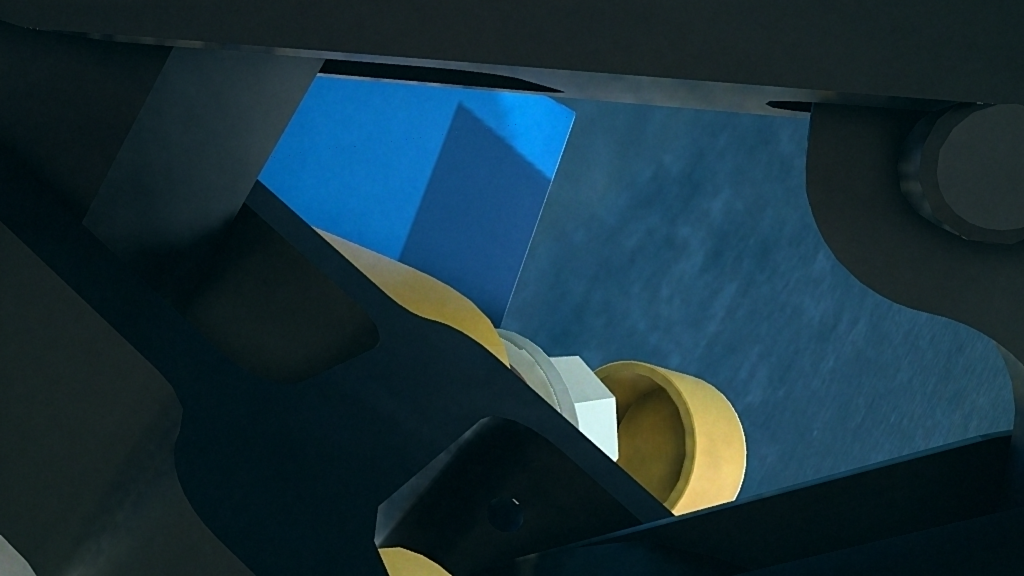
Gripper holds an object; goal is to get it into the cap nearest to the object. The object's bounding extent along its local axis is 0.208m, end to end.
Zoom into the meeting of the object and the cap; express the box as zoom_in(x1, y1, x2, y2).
zoom_in(480, 306, 750, 576)
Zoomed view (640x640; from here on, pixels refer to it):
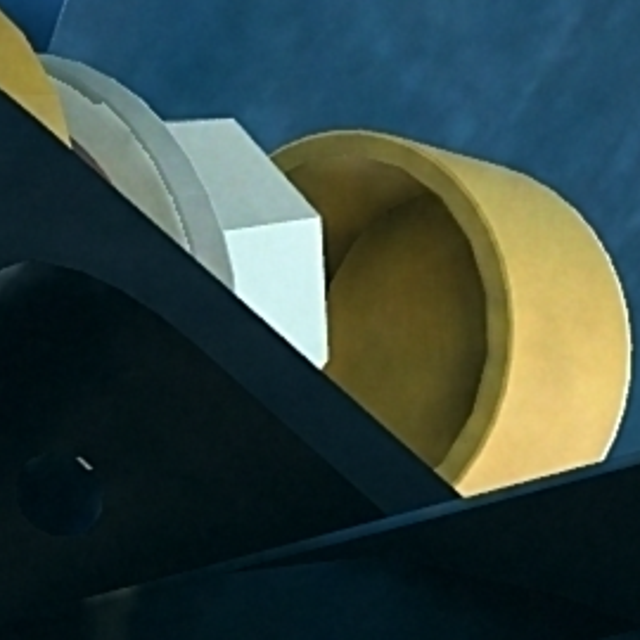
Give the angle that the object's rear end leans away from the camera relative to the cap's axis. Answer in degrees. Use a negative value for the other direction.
-3
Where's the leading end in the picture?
(186, 284)
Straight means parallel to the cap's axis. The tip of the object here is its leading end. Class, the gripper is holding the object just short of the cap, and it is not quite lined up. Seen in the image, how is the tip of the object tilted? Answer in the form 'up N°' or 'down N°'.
up 12°
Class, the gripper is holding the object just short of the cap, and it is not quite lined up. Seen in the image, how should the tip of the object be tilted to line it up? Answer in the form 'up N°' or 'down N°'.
down 12°
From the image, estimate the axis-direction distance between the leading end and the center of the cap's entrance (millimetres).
13.1
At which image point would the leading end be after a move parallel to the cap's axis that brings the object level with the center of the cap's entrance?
(295, 303)
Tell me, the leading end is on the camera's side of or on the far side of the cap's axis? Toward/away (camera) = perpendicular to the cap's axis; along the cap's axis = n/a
Far side
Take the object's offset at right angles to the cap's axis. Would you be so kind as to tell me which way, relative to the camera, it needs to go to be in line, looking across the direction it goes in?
Toward the camera
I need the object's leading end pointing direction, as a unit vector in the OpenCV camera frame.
[0.63, 0.01, 0.77]
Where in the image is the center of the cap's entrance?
(332, 332)
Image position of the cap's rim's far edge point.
(193, 308)
